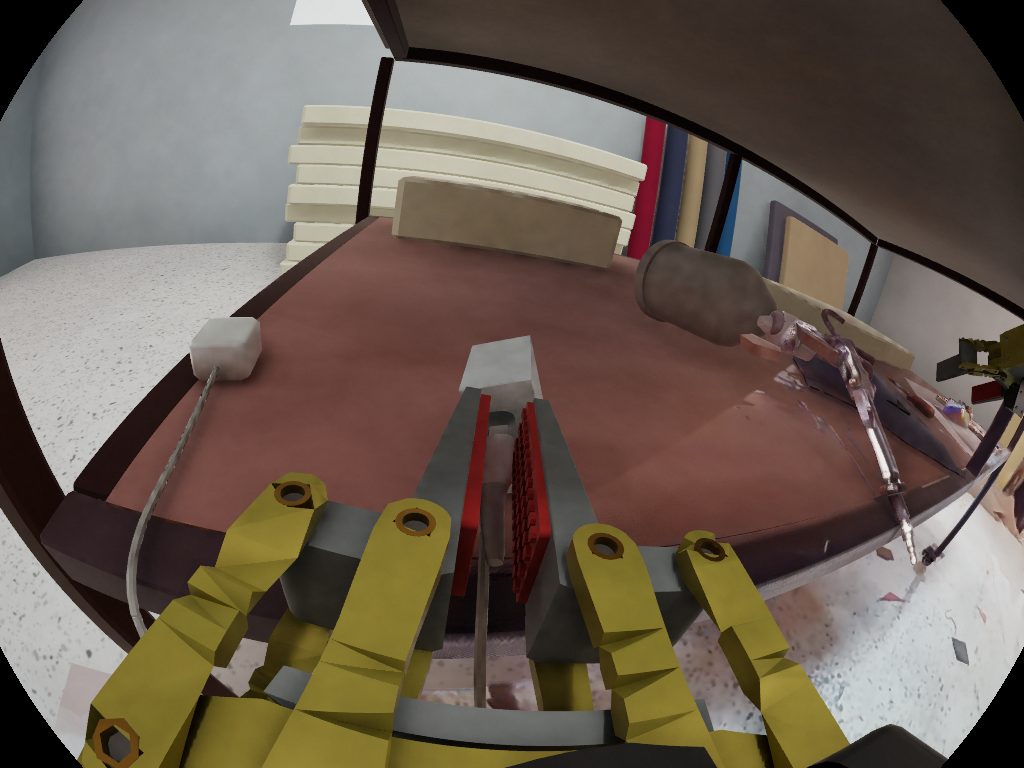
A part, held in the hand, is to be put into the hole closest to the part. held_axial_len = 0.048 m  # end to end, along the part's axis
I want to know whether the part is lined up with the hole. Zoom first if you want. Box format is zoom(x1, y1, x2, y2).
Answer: zoom(380, 360, 560, 540)
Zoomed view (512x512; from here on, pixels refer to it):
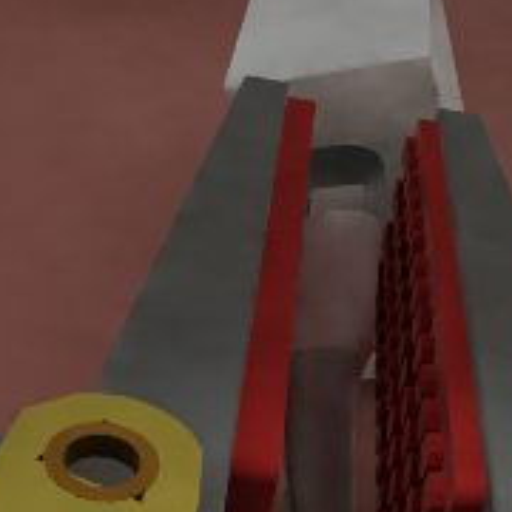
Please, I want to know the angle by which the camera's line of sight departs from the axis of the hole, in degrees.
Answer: 34
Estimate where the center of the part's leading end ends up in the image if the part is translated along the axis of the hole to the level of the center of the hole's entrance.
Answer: (344, 139)
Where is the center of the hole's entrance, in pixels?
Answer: (334, 175)
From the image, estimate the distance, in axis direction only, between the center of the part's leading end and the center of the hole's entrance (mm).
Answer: 11.0
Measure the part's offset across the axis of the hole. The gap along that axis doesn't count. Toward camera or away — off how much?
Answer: 5.5 mm toward the camera.
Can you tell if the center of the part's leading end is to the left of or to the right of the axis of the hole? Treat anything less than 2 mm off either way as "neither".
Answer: neither
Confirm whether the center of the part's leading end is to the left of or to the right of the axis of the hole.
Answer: right
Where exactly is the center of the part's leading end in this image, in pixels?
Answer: (339, 189)
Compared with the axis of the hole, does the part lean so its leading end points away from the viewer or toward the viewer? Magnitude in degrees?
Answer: 5° toward
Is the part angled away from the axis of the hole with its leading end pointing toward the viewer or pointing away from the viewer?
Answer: toward
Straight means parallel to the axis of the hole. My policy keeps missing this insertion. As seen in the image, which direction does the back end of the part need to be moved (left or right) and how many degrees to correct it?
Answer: Left, 2 degrees
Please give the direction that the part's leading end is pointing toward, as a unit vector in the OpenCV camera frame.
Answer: [0.02, -0.56, 0.83]
